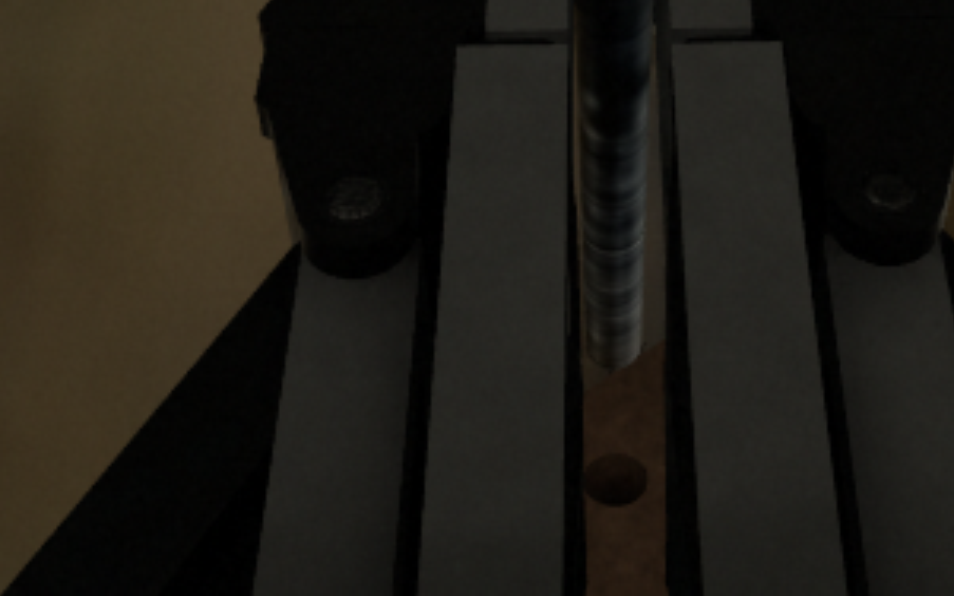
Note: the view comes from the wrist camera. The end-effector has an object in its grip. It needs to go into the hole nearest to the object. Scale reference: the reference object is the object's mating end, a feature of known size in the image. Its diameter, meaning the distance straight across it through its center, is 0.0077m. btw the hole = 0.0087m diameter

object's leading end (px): (613, 344)
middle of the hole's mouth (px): (615, 479)
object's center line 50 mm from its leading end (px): (613, 178)
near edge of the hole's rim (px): (615, 506)
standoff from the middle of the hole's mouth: 13.4 mm
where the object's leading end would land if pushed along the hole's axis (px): (613, 412)

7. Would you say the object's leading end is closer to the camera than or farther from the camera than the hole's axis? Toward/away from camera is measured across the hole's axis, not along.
farther

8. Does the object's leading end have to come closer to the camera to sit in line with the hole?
yes

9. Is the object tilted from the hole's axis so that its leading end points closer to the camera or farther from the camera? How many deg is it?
farther, 21.3°

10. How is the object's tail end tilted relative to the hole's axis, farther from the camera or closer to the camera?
closer
